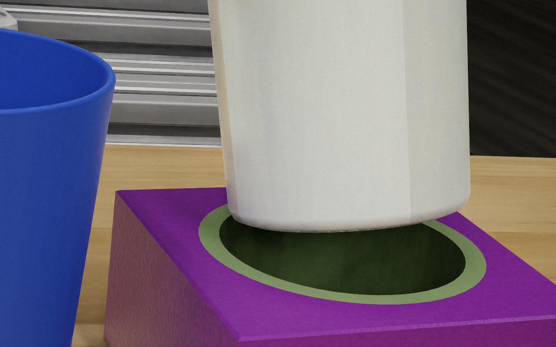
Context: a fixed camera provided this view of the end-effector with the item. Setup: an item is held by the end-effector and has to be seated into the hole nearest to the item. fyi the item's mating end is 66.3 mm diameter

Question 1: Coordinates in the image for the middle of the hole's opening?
(342, 244)
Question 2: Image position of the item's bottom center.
(349, 212)
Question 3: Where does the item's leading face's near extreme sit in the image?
(342, 233)
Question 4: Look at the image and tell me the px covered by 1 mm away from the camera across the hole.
1.3
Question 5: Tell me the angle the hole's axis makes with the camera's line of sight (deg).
69 degrees
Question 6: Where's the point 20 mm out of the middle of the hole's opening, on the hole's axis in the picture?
(351, 174)
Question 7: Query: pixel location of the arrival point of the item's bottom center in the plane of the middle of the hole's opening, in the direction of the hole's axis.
(345, 244)
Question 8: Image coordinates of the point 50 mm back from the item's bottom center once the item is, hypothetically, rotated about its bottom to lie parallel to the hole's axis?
(374, 32)
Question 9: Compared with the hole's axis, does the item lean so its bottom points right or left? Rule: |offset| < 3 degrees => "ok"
right
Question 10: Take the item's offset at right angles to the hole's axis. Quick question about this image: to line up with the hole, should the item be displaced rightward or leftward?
It should be displaced leftward.
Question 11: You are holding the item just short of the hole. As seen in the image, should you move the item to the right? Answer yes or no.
No
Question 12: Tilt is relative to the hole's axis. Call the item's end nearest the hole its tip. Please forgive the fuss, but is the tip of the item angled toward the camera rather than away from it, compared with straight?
Yes
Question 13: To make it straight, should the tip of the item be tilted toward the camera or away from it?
The tip should be tilted 10° away from the camera.
